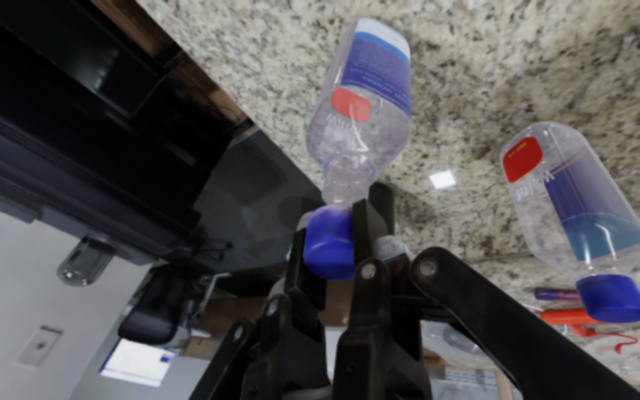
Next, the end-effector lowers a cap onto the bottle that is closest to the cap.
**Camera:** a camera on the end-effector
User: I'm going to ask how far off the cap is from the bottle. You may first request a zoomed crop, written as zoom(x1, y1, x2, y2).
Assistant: zoom(280, 160, 420, 300)
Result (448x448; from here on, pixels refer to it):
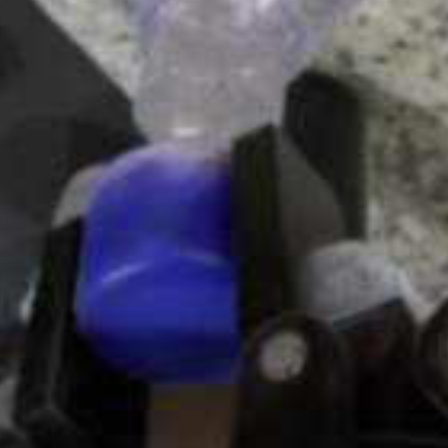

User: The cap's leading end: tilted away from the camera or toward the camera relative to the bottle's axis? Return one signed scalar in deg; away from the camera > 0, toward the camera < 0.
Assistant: +14

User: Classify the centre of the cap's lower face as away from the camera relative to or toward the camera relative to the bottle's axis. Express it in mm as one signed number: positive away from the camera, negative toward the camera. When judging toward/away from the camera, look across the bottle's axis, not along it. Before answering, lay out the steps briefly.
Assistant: Leading end at [182, 213], bottle at [206, 120]
Gap along the axis ≈ 16.4 mm
Pushed straight on, it lands at [196, 135]
Its miss has a component of 16.4 px away from the camera
Scale that way ≈ 3.65 px/mm
Offset = 16.4 / 3.65 = 4.5 mm
So: +4.5

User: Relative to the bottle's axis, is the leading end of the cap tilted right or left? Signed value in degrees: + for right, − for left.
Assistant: -6

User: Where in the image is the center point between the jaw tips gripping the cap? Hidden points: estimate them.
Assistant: [183, 215]

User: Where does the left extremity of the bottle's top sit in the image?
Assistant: [131, 106]

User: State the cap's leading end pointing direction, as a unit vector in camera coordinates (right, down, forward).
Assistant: [0.07, -0.61, 0.79]

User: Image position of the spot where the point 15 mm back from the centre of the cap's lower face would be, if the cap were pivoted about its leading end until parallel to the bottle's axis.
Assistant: [166, 297]
